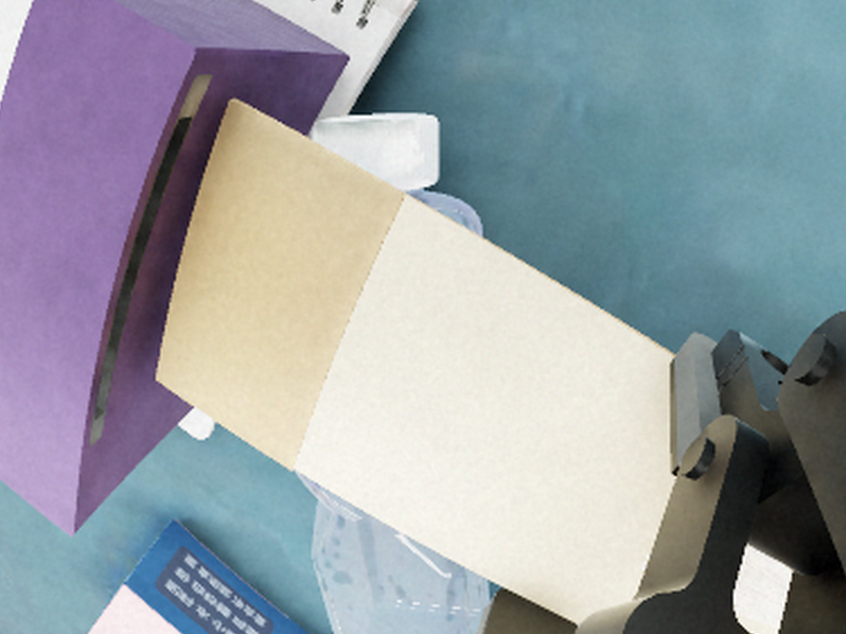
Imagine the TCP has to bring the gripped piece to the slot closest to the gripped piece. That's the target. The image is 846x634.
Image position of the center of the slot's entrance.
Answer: (128, 285)
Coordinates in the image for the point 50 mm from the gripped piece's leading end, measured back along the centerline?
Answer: (369, 373)
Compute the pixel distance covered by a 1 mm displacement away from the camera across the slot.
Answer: 2.0
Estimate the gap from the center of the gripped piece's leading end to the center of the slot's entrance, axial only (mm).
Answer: 3.2 mm
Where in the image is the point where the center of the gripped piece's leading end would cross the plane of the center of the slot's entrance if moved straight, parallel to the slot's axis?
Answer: (171, 244)
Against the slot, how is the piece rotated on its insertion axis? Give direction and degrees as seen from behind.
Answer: Anticlockwise 3°
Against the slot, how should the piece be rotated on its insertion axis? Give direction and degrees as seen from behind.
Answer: Clockwise 3°
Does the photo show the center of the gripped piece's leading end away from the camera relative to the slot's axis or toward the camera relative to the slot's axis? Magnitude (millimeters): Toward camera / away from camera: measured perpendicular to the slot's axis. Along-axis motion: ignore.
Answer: Away, 7.7 mm
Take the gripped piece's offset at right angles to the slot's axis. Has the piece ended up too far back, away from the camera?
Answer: Yes
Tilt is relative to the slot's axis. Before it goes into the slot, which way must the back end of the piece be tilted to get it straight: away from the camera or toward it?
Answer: The back end must be tilted 5° away from the camera.
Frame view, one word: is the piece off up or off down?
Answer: up
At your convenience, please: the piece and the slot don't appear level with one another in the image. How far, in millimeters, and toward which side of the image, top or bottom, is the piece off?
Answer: Toward the top, 12.0 mm
